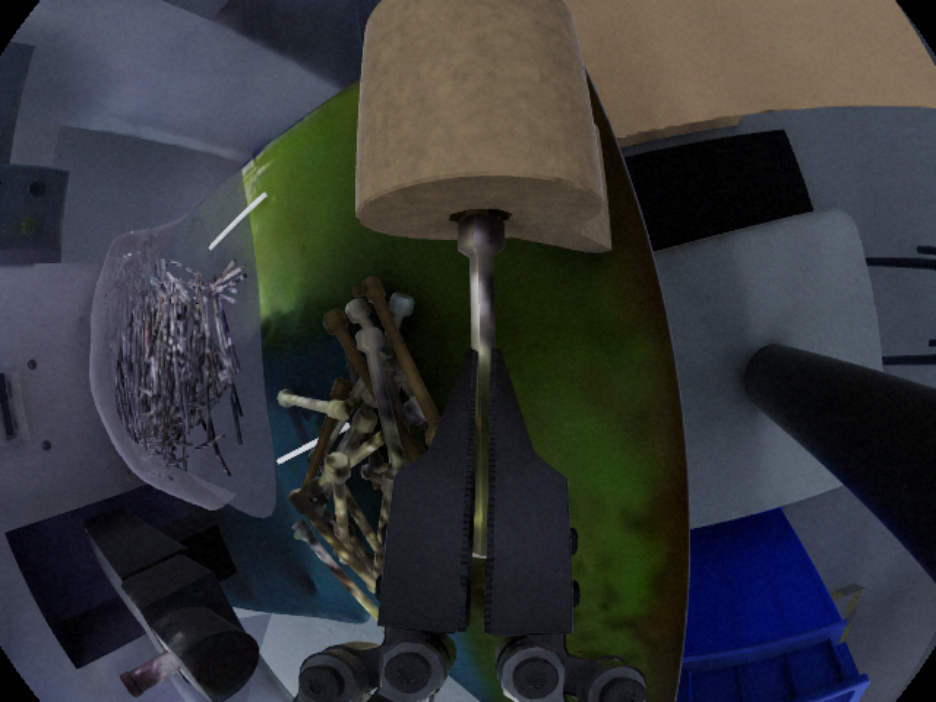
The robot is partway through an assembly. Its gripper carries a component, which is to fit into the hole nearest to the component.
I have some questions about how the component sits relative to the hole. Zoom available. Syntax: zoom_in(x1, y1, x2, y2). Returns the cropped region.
zoom_in(360, 140, 590, 370)
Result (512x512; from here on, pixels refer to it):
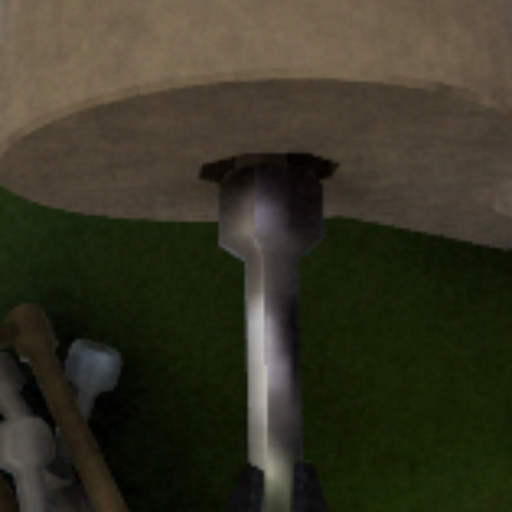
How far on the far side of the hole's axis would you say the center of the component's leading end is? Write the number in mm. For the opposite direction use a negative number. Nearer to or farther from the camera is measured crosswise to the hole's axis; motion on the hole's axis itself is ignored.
0.3
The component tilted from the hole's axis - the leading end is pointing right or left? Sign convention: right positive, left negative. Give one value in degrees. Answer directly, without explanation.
1
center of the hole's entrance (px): x=268, y=171
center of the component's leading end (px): x=268, y=175
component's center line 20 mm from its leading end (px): x=273, y=368
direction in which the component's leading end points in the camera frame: [-0.02, -1.00, -0.09]
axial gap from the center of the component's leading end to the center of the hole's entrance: 0.4 mm
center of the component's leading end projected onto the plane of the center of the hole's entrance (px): x=268, y=171
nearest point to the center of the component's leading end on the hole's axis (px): x=268, y=174
